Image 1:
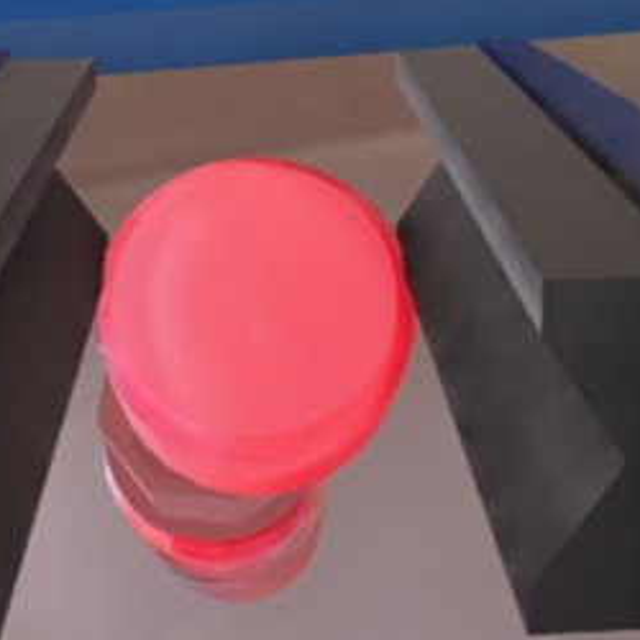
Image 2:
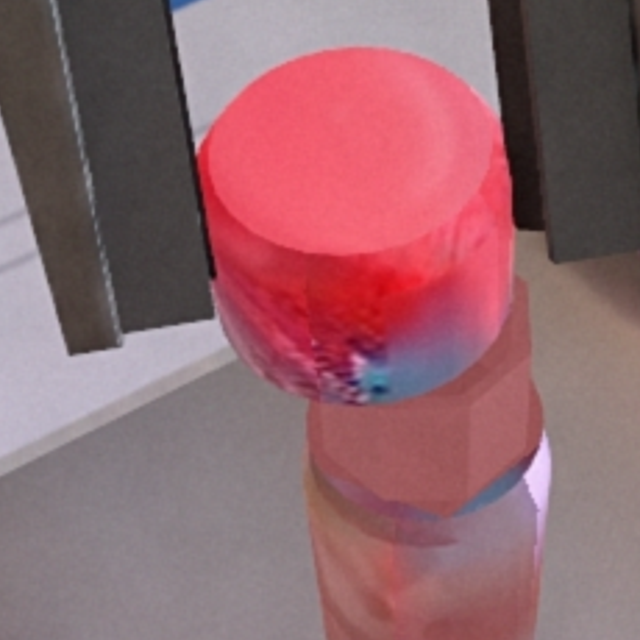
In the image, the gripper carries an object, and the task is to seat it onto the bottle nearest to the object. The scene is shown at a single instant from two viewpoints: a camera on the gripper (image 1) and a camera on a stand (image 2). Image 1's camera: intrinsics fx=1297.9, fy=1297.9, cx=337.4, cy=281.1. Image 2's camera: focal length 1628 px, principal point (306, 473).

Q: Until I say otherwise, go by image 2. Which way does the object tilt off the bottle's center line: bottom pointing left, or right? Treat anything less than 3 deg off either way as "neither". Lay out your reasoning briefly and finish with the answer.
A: Bottom at (363, 287)
20 mm back along its center line: (348, 141)
If it were straight, that would be at (352, 142)
The difference has a component of 4.1 px left
At about 11.45 px/mm, that's 4.1 / 11.45 = 0.4 mm
Its top leans asin(0.4 / 20) = 1° that way, so its bottom points right
Answer: neither

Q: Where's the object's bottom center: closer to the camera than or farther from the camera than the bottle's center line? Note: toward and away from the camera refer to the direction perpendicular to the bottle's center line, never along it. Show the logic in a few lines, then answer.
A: Image 2: bottom at (363, 287), bottle at (421, 320)
Image 1: bottom at (257, 353), bottle at (205, 393)
Let g be the gap along the axis, d the offset away from image 2's camera, and s the offset to the right in image 2
s ≈ -5.6 mm
In image 2 it looks 3.4 mm out along the axis: 0.62 g + 0.79 d + 0.02 s = 3.4
In image 1 it looks 2.6 mm out along the axis: 0.25 g - 0.91 d + 0.33 s = 2.6
Solving: g = 8.8 mm, d = -2.5 mm
Answer: Closer

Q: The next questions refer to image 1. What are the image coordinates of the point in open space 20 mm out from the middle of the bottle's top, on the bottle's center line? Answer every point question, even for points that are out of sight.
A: (191, 341)

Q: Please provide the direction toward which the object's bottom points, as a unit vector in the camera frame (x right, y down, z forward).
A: [-0.05, 0.32, 0.95]

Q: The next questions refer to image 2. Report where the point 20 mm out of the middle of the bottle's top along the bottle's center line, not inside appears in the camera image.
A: (417, 186)

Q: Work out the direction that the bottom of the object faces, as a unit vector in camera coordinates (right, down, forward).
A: [0.09, 0.54, 0.83]

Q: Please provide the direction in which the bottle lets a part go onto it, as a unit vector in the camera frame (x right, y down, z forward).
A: [0.08, 0.54, 0.84]

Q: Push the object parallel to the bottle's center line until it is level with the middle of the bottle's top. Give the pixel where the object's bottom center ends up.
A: (367, 342)

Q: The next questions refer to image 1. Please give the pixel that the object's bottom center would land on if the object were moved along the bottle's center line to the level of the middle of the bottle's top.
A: (259, 375)

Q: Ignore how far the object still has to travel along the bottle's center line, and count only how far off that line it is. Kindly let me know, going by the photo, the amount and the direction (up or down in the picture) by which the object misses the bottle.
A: Up, 2.0 mm

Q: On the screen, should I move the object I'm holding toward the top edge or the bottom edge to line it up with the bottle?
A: bottom
